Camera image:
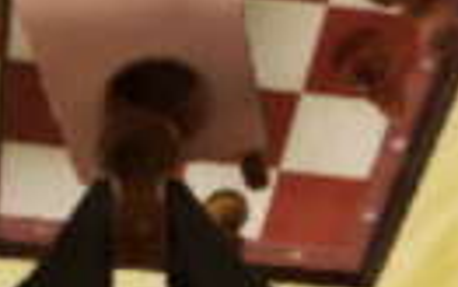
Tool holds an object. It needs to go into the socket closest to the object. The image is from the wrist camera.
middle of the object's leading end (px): (137, 143)
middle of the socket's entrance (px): (156, 104)
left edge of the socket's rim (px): (103, 107)
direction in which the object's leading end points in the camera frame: [-0.01, -0.43, 0.90]
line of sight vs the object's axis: 36.2°
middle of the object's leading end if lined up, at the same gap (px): (158, 130)
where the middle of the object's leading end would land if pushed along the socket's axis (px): (136, 117)

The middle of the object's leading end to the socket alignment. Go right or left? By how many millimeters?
4.0 mm right

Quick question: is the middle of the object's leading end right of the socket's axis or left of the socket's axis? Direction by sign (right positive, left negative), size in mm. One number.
-4.0

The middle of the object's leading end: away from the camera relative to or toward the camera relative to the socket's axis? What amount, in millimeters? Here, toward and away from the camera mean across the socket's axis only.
2.6 mm away

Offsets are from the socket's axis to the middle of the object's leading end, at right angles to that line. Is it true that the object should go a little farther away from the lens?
No

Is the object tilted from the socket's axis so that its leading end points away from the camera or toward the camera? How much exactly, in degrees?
0.9° away

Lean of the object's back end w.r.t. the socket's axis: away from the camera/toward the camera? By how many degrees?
0.9° toward
